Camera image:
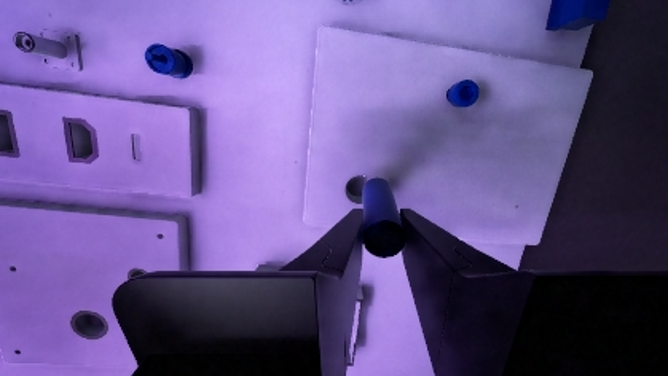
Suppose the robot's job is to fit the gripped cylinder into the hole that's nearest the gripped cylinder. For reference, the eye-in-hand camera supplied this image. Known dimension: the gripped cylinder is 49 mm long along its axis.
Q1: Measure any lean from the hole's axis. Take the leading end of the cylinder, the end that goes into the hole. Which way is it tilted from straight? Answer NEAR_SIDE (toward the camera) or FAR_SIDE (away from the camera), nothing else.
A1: NEAR_SIDE
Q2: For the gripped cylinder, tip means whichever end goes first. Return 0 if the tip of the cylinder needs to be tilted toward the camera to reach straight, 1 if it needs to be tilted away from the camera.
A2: 1
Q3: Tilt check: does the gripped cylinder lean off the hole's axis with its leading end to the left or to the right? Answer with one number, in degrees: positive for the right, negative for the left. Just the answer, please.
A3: 4
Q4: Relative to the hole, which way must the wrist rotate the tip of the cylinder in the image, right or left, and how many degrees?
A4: Left, 4 degrees
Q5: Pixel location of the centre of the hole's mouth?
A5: [360, 189]
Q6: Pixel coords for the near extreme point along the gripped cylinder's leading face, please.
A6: [373, 177]
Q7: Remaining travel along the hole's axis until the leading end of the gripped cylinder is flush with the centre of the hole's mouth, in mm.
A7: Unclear from this far: about 1 to 17 mm. A closer look would help.
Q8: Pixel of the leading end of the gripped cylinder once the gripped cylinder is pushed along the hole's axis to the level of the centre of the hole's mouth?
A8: [375, 186]
